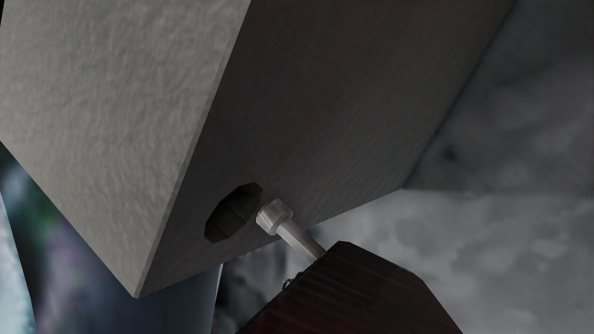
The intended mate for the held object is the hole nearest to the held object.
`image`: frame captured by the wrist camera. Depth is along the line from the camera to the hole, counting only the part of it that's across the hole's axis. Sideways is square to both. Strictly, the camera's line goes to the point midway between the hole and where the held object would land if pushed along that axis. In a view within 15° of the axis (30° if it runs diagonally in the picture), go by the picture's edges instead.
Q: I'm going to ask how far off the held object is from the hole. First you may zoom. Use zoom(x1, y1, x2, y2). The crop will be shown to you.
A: zoom(160, 90, 330, 260)
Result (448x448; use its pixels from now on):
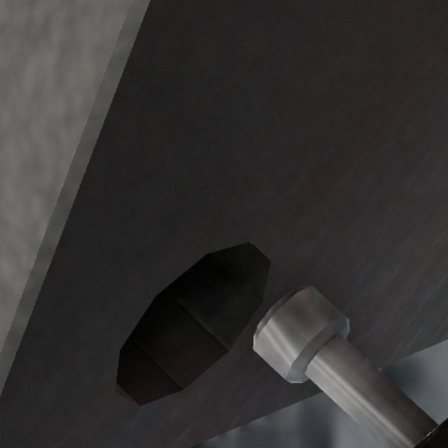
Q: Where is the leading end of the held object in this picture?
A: (279, 313)
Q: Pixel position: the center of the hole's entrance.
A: (194, 325)
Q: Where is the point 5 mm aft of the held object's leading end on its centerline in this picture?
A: (354, 383)
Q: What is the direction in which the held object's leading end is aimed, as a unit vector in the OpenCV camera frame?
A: [-0.72, -0.63, 0.28]
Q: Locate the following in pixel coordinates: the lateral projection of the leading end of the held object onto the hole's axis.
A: (234, 363)
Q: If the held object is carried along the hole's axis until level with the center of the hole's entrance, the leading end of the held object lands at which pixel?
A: (238, 276)
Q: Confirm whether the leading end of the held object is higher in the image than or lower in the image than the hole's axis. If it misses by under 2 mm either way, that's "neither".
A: higher
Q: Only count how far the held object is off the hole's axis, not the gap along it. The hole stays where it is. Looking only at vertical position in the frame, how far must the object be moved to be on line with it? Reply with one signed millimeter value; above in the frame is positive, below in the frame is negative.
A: -3.2 mm
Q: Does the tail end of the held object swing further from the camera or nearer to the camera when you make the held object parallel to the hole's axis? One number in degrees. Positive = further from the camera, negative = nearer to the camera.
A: -8
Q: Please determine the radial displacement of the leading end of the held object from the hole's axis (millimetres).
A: 3.2
